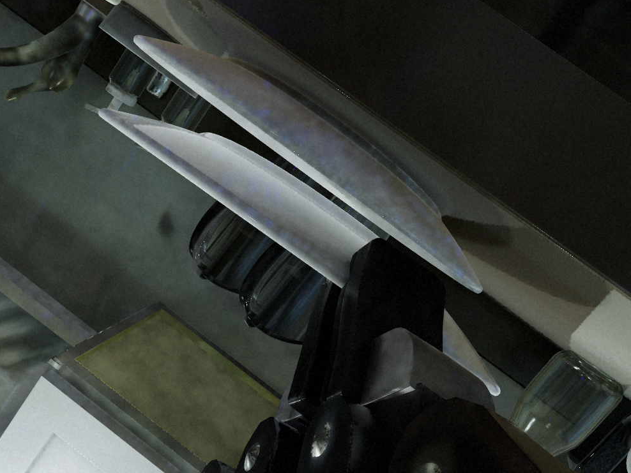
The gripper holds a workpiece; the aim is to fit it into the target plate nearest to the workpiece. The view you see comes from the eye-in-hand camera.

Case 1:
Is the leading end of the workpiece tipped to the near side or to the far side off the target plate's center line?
Far side
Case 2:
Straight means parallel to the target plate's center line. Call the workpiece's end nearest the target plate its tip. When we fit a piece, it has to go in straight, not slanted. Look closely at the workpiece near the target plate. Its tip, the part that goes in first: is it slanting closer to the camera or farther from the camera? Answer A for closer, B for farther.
B
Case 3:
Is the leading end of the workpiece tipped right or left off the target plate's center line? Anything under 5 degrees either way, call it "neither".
neither
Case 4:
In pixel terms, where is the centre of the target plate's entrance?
x=311, y=175
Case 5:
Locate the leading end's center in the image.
x=317, y=220
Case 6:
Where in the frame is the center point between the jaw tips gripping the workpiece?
x=383, y=277
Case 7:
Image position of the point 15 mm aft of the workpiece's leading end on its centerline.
x=300, y=245
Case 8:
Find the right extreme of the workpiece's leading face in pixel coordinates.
x=425, y=298
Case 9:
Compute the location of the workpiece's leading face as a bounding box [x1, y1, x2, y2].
[202, 130, 442, 301]
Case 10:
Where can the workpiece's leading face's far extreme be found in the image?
x=307, y=227
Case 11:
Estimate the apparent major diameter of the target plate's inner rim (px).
409 px
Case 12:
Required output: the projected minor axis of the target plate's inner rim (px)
11 px
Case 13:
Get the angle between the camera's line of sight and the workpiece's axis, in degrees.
83 degrees
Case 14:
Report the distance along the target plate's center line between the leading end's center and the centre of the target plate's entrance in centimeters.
1.72 cm
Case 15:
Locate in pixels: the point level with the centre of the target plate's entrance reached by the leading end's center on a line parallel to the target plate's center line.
x=337, y=193
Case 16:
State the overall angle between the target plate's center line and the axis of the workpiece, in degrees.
11 degrees
